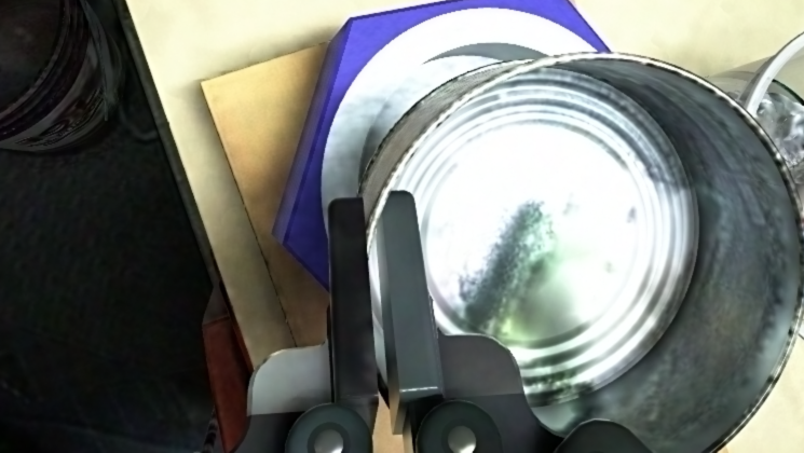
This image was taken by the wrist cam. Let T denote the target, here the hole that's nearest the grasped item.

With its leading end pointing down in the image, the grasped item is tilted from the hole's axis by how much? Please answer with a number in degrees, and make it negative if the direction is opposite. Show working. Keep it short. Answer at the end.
Leading end at (528, 237)
30 mm back along its center line: (579, 277)
If it were straight, that would be at (601, 251)
The difference has a component of 28.3 px down in the image
At about 5.3 px/mm, that's 28.3 / 5.3 = 5.3 mm
Its tail end leans asin(5.3 / 30) = 10° that way, so its leading end points up in the image
Answer: -10
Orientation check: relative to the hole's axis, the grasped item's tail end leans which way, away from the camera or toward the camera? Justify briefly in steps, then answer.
Leading end at (528, 237)
30 mm back along its center line: (579, 277)
If it were straight, that would be at (601, 251)
The difference has a component of 17.2 px toward the camera
At about 4.65 px/mm, that's 17.2 / 4.65 = 3.7 mm
Its tail end leans asin(3.7 / 30) = 7° that way, so its leading end points away from the camera
Answer: Toward
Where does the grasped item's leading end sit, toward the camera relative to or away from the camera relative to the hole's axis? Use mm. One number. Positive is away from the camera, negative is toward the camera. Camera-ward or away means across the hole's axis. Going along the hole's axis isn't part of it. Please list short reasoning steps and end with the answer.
Leading end at (528, 237), hole at (501, 185)
Gap along the axis ≈ 37.1 mm
Pushed straight in, it lands at (469, 227)
Its miss has a component of 27.7 px toward the camera
Scale that way ≈ 3.18 px/mm
Offset = 27.7 / 3.18 = 8.7 mm
Answer: -8.7
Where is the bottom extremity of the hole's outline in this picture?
(489, 333)
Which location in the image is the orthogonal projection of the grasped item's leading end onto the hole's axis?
(565, 186)
